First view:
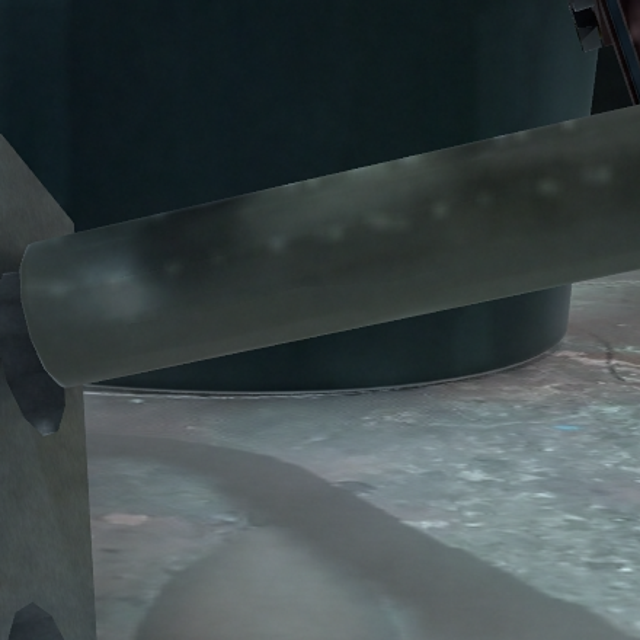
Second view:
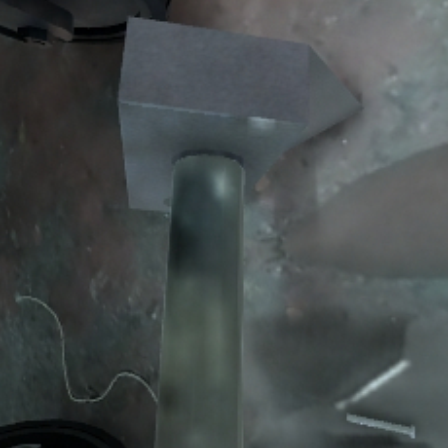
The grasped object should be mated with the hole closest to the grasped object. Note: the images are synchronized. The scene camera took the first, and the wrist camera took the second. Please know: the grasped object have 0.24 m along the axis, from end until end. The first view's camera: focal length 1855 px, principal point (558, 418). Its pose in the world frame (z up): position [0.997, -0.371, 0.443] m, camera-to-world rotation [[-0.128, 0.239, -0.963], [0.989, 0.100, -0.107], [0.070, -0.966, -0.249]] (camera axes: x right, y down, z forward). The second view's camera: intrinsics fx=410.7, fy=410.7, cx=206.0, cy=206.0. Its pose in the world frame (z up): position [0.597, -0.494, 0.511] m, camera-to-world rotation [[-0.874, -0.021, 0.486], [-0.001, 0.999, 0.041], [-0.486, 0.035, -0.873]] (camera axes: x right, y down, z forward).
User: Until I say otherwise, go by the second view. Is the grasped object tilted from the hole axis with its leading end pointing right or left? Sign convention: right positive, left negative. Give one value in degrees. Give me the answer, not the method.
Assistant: 0
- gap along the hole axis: 3.5 mm
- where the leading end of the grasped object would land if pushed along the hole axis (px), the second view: (209, 158)
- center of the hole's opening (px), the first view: (31, 353)
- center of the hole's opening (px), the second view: (208, 163)
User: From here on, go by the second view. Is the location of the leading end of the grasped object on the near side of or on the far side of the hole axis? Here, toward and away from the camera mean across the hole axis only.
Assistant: near side
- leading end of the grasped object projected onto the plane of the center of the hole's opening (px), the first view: (27, 320)
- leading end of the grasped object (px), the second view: (208, 166)
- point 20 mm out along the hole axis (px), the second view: (206, 211)
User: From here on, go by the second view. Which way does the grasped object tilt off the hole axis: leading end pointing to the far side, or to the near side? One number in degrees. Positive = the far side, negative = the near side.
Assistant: 0
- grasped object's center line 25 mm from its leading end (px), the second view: (205, 228)
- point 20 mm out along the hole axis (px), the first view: (135, 330)
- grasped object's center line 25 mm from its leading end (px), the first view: (175, 288)
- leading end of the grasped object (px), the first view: (45, 316)
